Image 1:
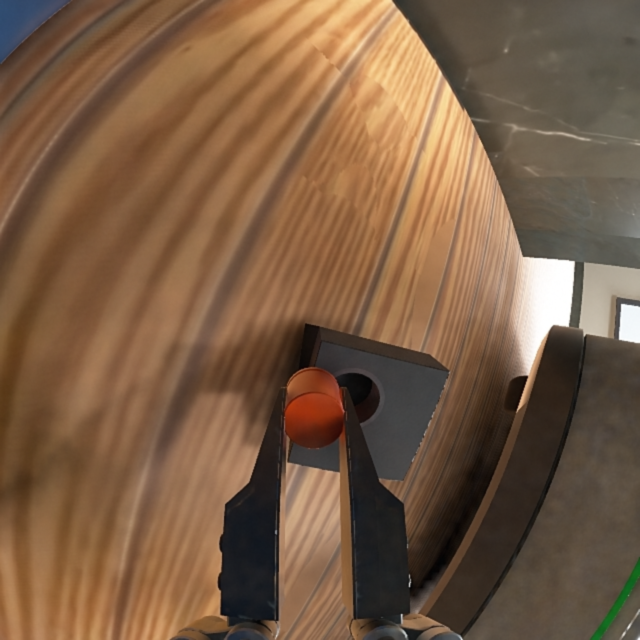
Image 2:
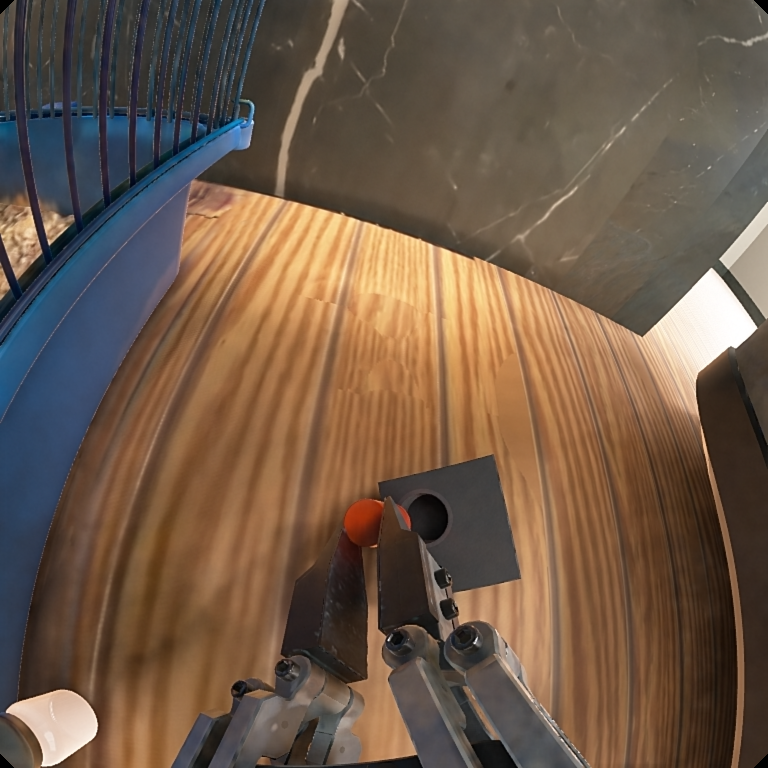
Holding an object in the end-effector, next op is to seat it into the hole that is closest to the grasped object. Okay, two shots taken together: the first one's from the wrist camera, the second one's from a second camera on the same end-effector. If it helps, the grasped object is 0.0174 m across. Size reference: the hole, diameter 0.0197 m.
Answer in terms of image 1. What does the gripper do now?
Swing the object's back end 5 degrees away from the camera, pivoting on its leading end. Move the object 12 mm right and 5 mm away from the camera. Then push it straight in.
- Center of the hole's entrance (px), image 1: (351, 400)
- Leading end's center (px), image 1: (312, 392)
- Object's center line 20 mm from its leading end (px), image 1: (313, 416)
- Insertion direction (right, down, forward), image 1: [-0.02, -0.18, 0.98]
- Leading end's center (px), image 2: (389, 525)
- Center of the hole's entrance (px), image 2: (422, 518)
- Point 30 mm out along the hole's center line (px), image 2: (401, 522)
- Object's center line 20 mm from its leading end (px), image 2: (369, 523)
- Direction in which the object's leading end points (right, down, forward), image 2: [0.33, 0.38, 0.86]
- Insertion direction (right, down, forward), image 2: [0.31, 0.30, 0.90]
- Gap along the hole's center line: 1 mm
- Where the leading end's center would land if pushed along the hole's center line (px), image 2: (389, 525)
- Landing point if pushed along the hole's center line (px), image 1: (312, 391)
